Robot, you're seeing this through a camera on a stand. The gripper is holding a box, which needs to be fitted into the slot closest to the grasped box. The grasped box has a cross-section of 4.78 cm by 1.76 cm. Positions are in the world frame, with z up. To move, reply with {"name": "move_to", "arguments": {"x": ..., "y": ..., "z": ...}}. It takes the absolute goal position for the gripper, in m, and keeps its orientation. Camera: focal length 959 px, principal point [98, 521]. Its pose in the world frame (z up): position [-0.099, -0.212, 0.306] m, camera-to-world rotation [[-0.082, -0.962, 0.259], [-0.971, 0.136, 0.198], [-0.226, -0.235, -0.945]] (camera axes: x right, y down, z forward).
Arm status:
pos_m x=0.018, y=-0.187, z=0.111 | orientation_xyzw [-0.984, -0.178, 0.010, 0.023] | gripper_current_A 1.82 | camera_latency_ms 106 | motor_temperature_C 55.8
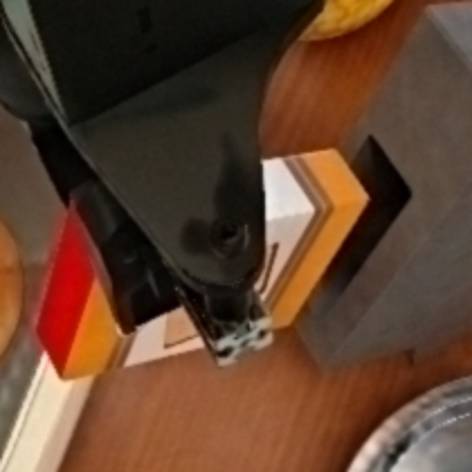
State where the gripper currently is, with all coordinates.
x=0.018, y=-0.187, z=0.111
